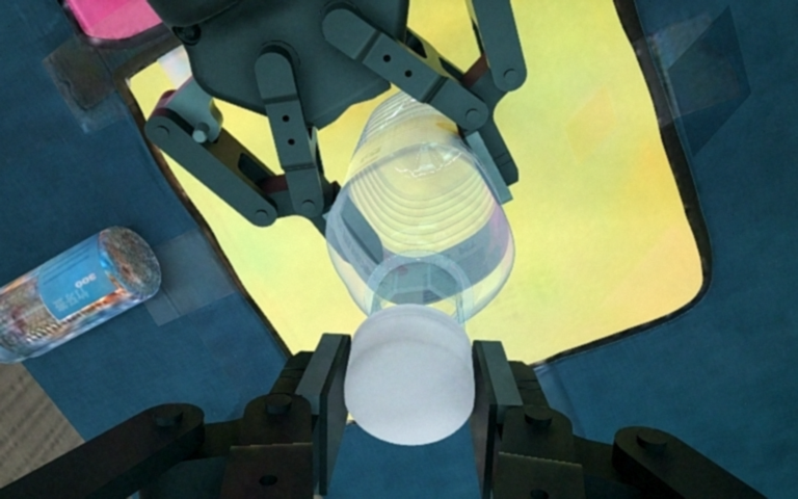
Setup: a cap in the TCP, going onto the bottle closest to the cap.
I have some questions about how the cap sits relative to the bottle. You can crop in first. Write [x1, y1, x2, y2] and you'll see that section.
[290, 210, 490, 410]
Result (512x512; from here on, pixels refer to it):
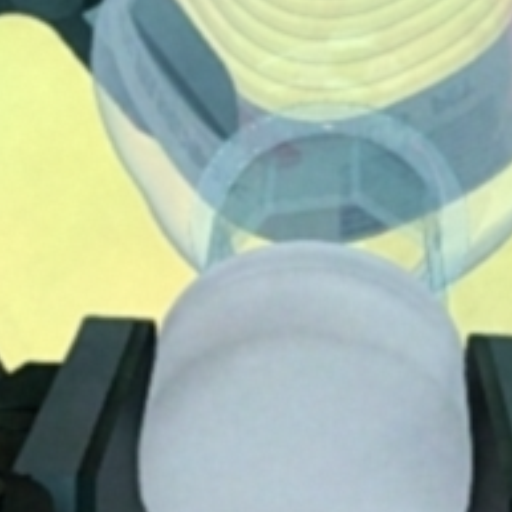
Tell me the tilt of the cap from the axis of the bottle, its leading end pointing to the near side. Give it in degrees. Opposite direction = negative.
4.7
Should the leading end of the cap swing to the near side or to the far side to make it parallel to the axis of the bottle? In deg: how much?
4.7° to the far side
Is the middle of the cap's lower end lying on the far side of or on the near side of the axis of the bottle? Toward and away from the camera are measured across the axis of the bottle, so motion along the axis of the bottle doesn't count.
far side
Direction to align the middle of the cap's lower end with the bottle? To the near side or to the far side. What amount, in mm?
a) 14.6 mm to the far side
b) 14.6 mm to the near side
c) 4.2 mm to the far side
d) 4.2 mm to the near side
d
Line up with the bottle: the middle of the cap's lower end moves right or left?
right
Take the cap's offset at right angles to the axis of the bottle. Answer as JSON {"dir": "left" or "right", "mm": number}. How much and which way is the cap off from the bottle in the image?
{"dir": "left", "mm": 1.6}
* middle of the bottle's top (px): [327, 301]
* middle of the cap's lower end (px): [309, 371]
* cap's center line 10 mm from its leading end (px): [306, 435]
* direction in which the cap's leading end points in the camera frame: [0.05, -0.47, 0.88]
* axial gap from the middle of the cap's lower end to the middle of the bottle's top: 6.9 mm
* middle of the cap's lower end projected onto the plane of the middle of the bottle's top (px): [311, 335]
